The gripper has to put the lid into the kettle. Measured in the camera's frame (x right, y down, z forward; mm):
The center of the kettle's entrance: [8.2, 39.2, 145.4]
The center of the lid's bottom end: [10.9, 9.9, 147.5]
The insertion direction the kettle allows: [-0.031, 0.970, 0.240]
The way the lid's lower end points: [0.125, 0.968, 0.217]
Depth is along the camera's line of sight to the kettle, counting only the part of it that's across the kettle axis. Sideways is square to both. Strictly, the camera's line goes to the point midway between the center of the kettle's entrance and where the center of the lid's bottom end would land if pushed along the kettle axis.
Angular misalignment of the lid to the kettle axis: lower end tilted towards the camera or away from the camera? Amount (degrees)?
0°
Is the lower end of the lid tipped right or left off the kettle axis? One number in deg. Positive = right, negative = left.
9
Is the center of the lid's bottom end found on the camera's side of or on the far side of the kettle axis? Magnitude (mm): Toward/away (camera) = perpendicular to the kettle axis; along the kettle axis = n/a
far side, 9.2 mm
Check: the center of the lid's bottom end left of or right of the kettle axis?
right
